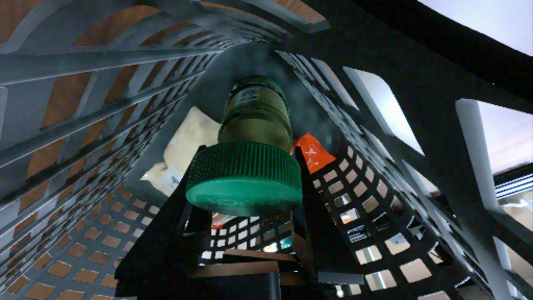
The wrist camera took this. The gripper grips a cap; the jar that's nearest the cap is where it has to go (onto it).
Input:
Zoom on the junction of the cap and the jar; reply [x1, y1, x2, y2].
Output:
[130, 20, 340, 230]
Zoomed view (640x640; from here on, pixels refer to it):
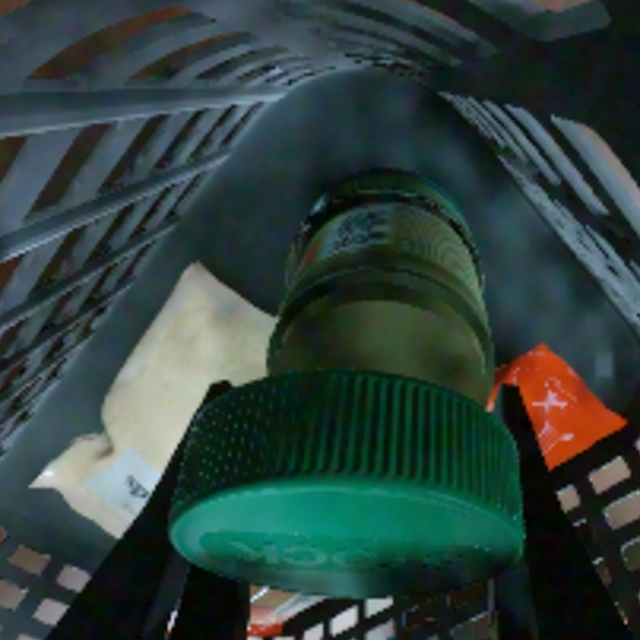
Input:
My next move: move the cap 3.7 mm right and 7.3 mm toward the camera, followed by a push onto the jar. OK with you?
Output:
Not yet. That move goes the wrong way. Swing the cap's tail end 17° toward the camera, pivoting on its leading end. Shift the cap 3.7 mm right and 7.3 mm away from the camera. Then guide it straight on.
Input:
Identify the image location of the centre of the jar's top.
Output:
(380, 400)
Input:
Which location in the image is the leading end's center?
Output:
(357, 464)
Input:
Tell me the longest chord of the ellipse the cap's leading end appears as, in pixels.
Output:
327
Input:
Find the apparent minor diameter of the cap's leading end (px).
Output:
154
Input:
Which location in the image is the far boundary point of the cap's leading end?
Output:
(351, 521)
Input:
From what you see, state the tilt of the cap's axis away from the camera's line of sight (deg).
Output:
63
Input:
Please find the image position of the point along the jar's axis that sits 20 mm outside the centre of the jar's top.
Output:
(375, 451)
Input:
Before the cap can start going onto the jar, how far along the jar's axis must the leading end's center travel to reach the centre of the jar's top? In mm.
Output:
32.1 mm
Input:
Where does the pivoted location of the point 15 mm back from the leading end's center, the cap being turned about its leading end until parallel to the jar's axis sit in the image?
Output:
(350, 520)
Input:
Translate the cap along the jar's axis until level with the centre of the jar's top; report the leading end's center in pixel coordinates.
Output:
(368, 377)
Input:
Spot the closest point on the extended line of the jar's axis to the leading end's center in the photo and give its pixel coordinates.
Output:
(371, 488)
